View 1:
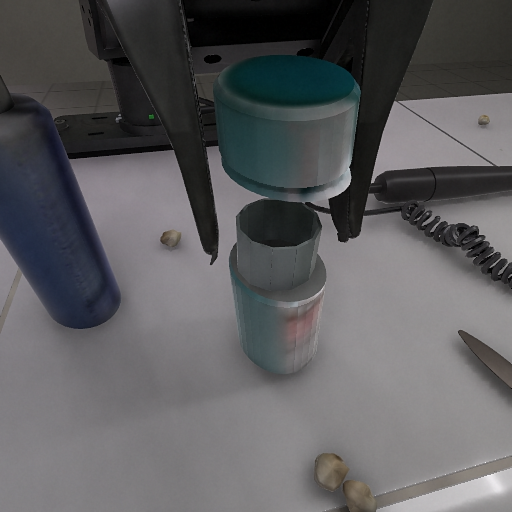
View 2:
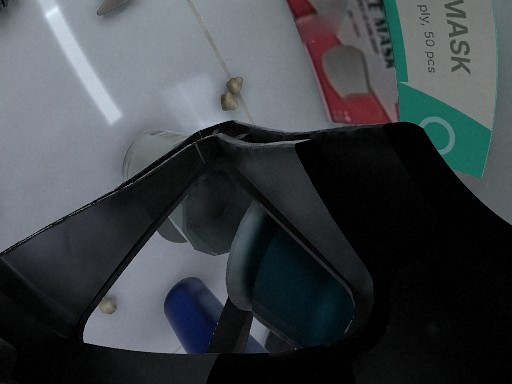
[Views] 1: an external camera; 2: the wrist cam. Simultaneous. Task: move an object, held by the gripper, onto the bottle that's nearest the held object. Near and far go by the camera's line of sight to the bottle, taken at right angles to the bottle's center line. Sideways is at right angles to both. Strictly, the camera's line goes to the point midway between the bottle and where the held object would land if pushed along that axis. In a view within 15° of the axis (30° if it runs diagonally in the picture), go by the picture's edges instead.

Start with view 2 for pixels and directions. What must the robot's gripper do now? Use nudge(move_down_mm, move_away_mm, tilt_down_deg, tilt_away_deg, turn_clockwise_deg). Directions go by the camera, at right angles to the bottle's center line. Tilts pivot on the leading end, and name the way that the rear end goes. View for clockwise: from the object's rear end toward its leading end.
nudge(2.9, -1.5, 0, 0, 0)

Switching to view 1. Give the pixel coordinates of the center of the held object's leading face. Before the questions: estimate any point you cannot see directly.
[284, 162]

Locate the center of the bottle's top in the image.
[278, 221]

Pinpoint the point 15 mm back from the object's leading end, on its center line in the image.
[288, 112]

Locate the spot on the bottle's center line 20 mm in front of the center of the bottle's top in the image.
[281, 170]

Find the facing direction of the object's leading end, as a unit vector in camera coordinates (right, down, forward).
[-0.01, 0.73, 0.69]

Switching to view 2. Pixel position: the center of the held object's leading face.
[290, 237]

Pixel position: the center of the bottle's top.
[227, 212]

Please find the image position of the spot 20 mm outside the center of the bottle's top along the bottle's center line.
[269, 238]

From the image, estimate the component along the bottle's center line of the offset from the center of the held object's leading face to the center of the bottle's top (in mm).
25

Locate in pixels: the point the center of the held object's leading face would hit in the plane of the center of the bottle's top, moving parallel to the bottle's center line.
[235, 206]

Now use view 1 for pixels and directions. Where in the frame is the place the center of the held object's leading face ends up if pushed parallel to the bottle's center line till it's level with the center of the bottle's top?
[279, 226]
